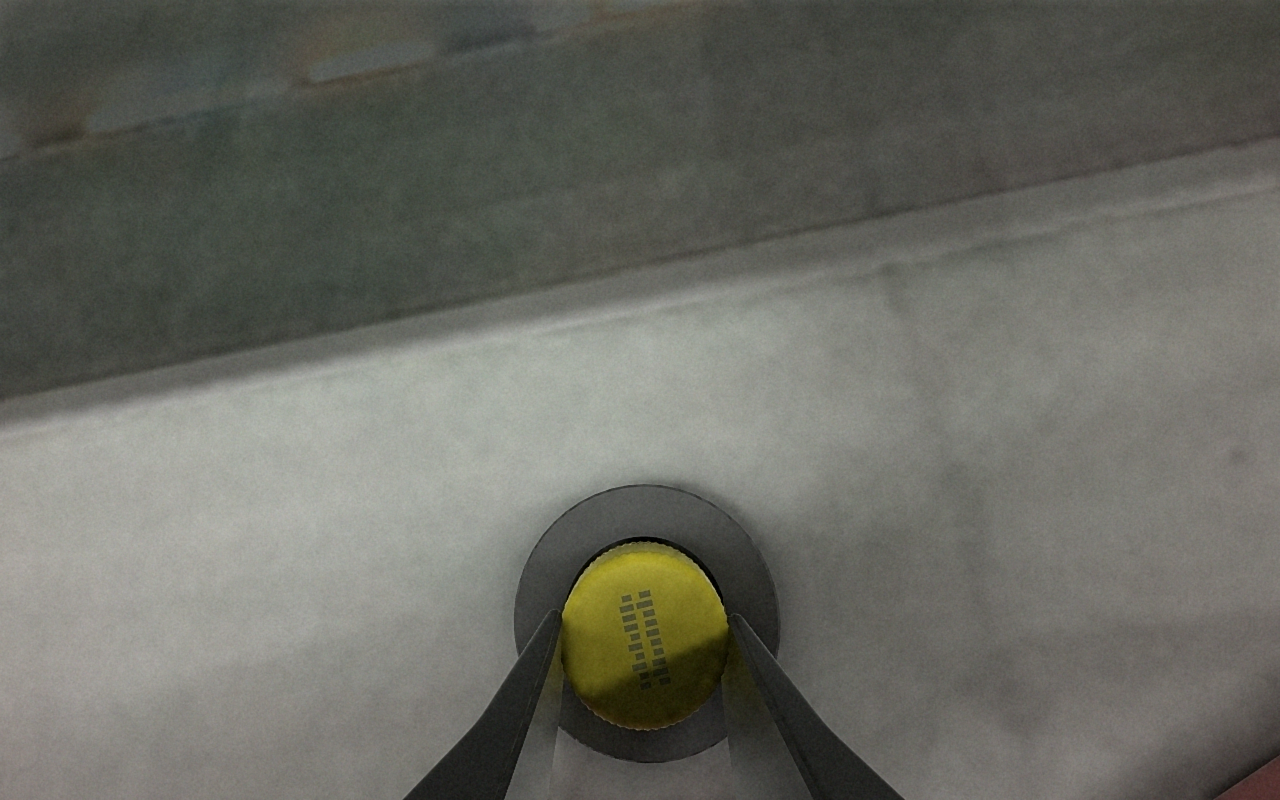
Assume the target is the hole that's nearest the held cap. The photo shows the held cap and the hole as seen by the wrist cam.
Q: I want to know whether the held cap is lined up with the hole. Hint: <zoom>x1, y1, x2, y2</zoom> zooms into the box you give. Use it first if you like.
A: <zoom>480, 440, 840, 800</zoom>
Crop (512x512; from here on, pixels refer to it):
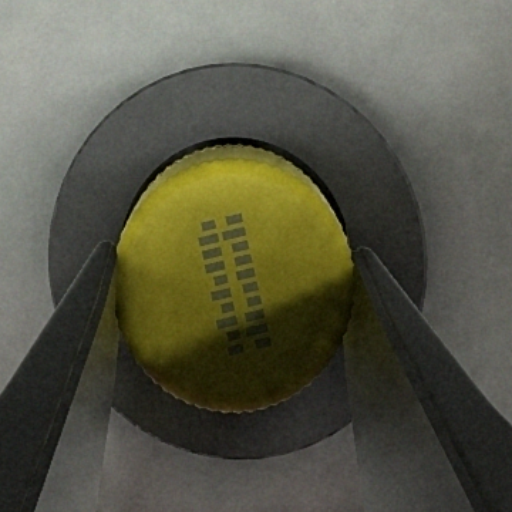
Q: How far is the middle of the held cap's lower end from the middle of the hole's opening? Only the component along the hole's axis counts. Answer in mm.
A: Hard to tell when looking along the axis: about 0 to 12 mm. A side view would help.
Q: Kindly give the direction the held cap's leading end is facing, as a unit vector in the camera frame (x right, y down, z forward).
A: [0.00, 0.14, 0.99]
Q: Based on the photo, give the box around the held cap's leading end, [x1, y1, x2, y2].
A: [125, 144, 339, 366]
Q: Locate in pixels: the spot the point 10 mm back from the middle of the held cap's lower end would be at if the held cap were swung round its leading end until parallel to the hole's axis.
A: (226, 268)
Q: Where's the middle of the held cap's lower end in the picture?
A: (232, 253)
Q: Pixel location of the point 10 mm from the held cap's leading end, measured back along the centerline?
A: (232, 268)
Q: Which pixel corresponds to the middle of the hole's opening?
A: (233, 255)
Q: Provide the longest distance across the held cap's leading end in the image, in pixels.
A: 224
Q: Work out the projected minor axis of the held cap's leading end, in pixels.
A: 213
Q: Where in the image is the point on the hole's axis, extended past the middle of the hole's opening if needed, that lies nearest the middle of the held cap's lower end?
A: (233, 257)
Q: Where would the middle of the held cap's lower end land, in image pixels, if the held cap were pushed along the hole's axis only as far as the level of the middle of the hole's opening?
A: (233, 251)
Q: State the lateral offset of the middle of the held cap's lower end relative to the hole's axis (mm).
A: 1
